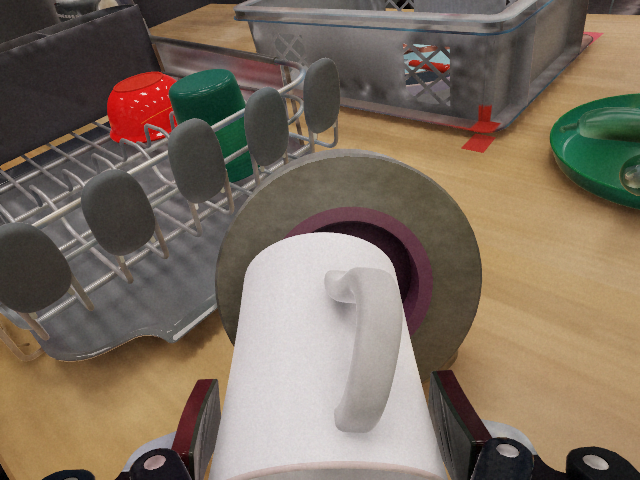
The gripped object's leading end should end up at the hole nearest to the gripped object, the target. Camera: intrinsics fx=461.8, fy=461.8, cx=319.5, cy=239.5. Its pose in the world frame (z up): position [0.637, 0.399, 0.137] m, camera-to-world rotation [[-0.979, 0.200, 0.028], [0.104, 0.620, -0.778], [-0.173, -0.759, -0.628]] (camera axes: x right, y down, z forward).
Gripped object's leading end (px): [320, 283]
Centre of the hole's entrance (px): [349, 289]
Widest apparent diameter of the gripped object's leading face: 150 px
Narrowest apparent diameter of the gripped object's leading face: 93 px
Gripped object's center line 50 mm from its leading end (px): [325, 397]
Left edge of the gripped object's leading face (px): [246, 291]
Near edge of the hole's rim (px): [339, 221]
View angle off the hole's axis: 22°
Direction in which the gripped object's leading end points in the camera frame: [-0.04, -0.73, 0.68]
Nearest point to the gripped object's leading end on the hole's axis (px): [353, 305]
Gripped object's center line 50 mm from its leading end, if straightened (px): [324, 338]
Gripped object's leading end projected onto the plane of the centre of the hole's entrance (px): [319, 268]
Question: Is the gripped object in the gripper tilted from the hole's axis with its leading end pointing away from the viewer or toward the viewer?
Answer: Toward
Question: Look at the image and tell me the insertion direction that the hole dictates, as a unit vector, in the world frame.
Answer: [0.00, -0.91, -0.41]
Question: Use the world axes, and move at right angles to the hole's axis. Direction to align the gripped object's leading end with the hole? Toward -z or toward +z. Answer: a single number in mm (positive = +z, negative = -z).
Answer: -11.7
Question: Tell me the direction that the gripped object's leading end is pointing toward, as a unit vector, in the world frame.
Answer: [-0.09, -0.99, 0.14]
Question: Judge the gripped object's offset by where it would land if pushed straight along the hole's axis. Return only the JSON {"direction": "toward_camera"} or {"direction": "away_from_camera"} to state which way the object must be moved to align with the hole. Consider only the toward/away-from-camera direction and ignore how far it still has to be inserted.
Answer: {"direction": "away_from_camera"}
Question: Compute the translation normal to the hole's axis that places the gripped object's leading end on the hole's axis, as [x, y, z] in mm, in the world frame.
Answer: [-11.9, 5.2, -11.7]
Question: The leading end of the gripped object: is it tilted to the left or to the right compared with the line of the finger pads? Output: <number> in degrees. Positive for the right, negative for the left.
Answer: 0
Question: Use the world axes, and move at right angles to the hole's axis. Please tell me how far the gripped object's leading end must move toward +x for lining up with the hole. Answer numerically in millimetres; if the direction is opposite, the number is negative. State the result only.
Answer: -11.9
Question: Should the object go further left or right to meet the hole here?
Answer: right
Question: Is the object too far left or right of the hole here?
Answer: left
